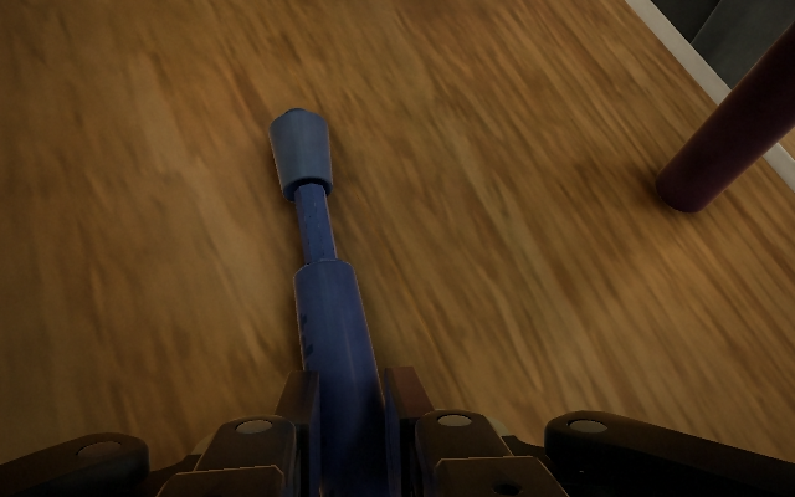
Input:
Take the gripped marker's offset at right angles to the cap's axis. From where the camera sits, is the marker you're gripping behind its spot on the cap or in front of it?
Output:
In front

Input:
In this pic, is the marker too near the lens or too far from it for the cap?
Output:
Too near
